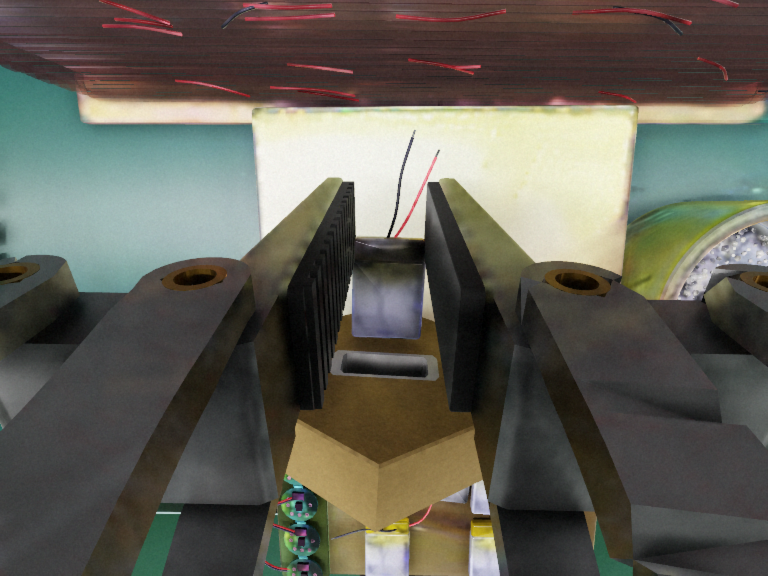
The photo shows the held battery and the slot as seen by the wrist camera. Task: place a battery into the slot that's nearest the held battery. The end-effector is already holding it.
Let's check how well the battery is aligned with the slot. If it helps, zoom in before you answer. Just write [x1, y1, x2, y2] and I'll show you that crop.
[160, 80, 540, 460]
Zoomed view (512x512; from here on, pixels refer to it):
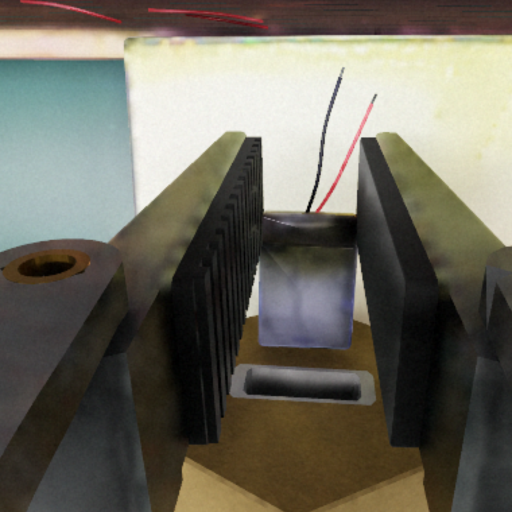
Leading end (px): (304, 344)
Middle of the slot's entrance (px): (302, 383)
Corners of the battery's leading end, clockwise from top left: (259, 336), (349, 340), (351, 351), (257, 347)
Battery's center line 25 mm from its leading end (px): (309, 232)
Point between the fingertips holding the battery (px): (310, 190)
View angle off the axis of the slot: 52 deg
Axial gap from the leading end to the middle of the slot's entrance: 1.7 mm
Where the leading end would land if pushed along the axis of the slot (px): (304, 350)
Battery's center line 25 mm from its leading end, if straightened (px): (310, 238)
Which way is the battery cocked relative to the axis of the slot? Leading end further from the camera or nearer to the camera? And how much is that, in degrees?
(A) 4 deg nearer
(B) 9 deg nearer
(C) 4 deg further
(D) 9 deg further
B
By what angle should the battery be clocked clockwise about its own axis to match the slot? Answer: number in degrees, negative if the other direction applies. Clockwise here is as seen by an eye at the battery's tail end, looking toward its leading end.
1
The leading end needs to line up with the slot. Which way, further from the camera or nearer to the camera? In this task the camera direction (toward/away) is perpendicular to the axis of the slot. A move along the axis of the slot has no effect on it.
Nearer
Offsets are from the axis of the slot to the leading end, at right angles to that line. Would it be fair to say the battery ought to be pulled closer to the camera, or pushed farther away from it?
pulled
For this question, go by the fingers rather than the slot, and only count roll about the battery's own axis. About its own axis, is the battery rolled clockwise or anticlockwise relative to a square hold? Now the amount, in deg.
0 deg
